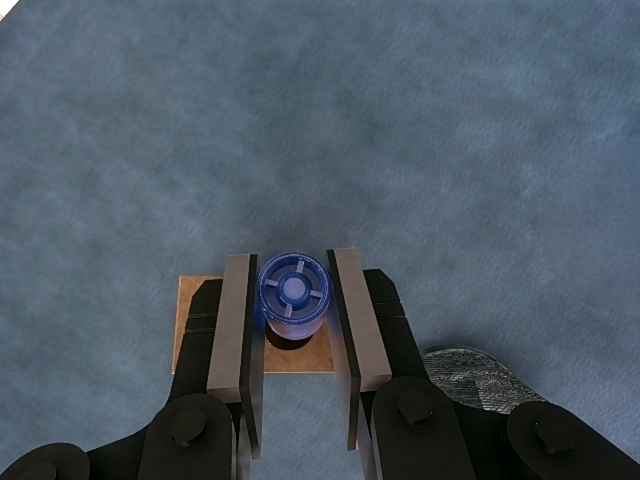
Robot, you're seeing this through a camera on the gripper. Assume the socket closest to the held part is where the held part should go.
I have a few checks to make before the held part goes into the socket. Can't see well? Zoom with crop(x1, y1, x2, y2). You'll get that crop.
crop(210, 260, 350, 400)
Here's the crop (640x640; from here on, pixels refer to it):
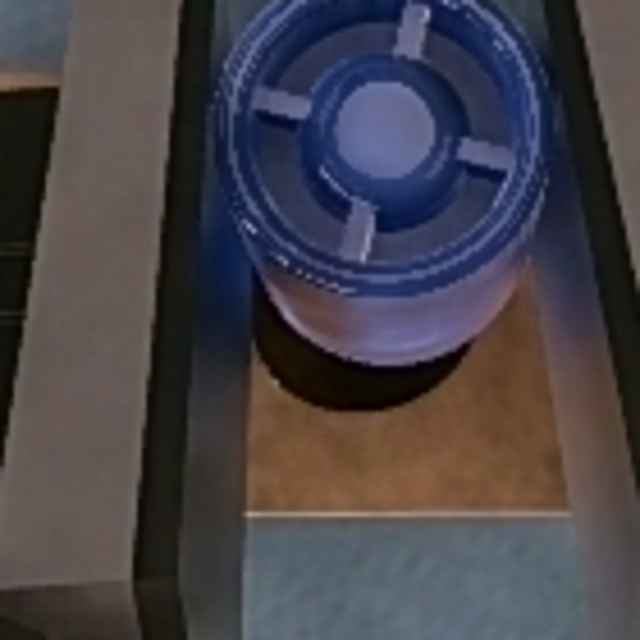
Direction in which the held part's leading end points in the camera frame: [-0.04, 0.30, 0.95]

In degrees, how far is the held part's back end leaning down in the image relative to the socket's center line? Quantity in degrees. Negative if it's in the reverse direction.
-2

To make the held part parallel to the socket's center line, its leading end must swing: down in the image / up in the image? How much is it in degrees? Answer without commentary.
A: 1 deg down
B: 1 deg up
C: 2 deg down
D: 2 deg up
D

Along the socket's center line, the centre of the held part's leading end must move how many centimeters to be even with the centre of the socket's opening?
Hard to tell from nearly end-on: roughly 0.50 to 2.00 cm. A side view would settle it.

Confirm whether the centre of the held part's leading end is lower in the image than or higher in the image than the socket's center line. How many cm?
0.16 cm higher

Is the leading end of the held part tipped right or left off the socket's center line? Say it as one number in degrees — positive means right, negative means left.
1
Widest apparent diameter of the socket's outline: 264 px
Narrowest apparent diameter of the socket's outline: 258 px
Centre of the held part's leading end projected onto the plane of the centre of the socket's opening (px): (392, 254)
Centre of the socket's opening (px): (359, 279)
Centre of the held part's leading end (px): (391, 225)
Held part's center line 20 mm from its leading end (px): (386, 163)
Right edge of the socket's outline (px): (489, 279)
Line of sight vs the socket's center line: 5 deg
